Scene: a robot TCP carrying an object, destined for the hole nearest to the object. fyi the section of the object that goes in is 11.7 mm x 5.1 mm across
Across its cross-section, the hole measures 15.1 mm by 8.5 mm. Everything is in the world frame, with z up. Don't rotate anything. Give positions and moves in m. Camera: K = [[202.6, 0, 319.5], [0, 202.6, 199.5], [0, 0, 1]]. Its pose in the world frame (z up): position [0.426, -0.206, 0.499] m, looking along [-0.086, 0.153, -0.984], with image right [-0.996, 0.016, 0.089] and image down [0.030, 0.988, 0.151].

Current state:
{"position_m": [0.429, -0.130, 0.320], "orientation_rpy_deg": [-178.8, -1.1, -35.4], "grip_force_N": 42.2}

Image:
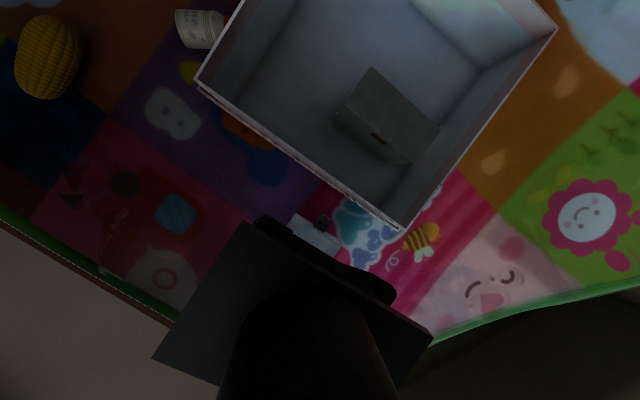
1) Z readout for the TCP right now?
0.320 m
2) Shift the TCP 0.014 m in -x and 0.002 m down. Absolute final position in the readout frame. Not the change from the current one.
[0.415, -0.130, 0.318]
